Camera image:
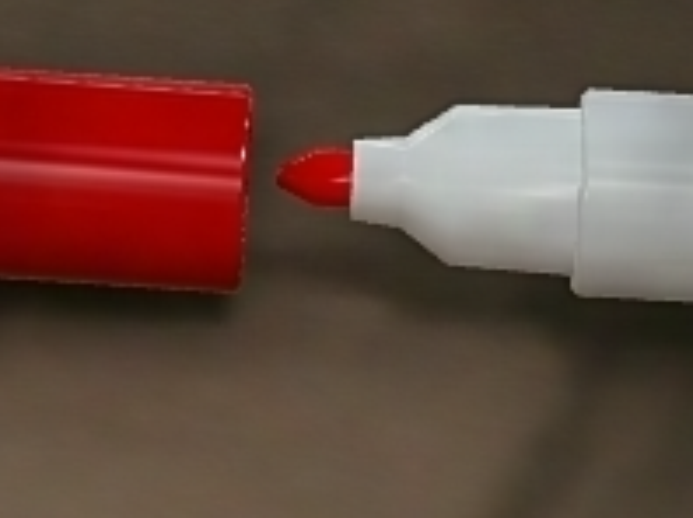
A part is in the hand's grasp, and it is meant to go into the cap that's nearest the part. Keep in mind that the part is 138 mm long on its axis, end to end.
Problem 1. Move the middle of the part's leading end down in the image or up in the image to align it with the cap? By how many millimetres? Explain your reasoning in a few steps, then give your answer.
Leading end at [278, 175], cap at [246, 189]
Gap along the axis ≈ 2.4 mm
Pushed straight in, it lands at [247, 173]
Its miss has a component of 15.9 px up in the image
Scale that way ≈ 12.46 px/mm
Offset = 15.9 / 12.46 = 1.3 mm
Final answer: down, 1.3 mm
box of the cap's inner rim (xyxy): [240, 104, 252, 274]
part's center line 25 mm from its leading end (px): [589, 192]
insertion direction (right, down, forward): [-1.00, -0.07, -0.02]
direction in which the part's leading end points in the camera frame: [-1.00, -0.05, -0.01]
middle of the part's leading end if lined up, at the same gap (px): [276, 191]
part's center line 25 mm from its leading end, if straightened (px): [588, 196]
